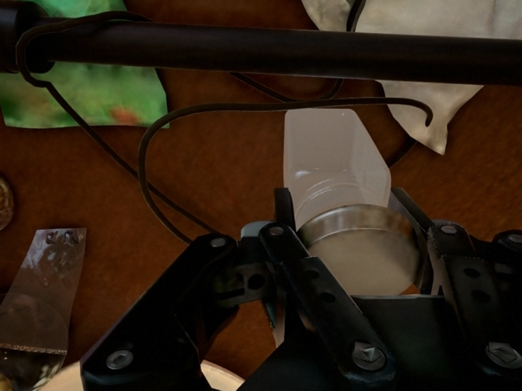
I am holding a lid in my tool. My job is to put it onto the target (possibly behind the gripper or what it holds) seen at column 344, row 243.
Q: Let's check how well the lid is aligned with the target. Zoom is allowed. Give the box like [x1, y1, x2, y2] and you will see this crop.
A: [250, 140, 440, 330]
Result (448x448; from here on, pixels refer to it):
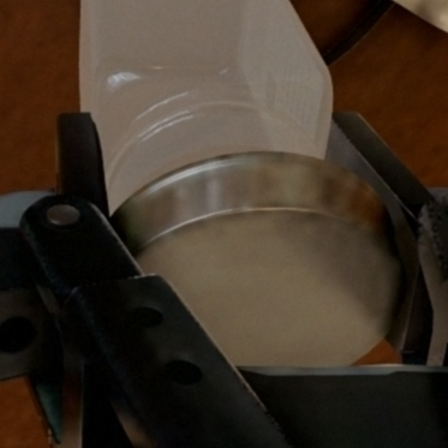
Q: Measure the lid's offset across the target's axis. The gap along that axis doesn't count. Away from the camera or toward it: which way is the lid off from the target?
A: toward
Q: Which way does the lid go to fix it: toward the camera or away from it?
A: Away from the camera, 2 mm.
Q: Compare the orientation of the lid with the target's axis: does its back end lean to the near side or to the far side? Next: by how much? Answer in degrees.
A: Far side, 11°
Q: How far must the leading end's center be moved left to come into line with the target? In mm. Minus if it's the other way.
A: +2
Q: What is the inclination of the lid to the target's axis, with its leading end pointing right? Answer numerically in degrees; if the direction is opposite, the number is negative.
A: +4
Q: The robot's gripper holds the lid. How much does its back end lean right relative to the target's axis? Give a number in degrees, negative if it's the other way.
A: -4
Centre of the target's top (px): [223, 244]
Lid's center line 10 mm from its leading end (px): [250, 309]
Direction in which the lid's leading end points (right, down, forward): [0.01, -0.66, 0.75]
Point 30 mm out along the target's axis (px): [264, 380]
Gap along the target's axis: 6 mm
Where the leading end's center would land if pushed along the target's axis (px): [232, 233]
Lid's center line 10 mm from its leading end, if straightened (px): [252, 299]
